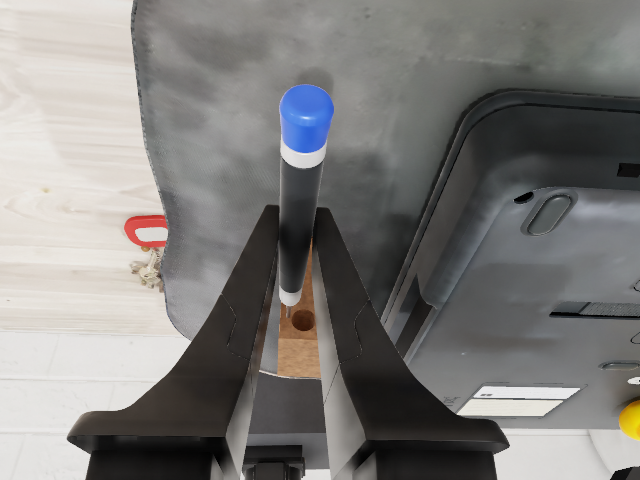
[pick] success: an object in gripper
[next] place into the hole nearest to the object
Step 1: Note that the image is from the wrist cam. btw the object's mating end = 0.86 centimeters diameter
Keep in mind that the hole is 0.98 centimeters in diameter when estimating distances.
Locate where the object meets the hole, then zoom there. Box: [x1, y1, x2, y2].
[230, 240, 330, 340]
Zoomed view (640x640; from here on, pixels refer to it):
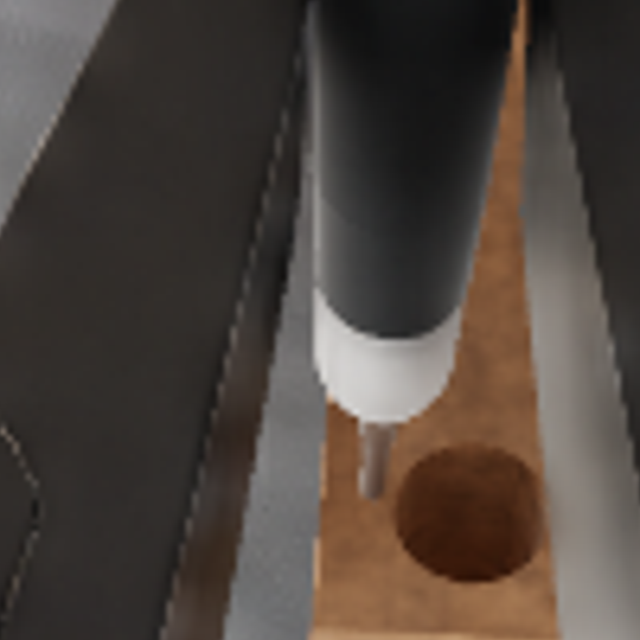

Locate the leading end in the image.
(372, 501)

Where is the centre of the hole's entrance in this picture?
(471, 512)

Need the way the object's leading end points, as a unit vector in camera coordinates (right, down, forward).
[-0.09, 0.54, 0.83]

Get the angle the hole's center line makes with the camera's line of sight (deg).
28

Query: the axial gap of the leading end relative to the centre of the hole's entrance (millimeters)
1.1

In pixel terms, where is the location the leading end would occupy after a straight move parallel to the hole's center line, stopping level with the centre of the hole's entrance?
(371, 510)

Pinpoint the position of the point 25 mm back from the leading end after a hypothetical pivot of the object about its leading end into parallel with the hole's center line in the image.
(384, 287)

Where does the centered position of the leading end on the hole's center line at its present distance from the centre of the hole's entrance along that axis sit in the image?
(472, 504)

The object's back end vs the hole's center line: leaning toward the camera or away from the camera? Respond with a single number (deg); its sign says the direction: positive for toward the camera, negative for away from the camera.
4
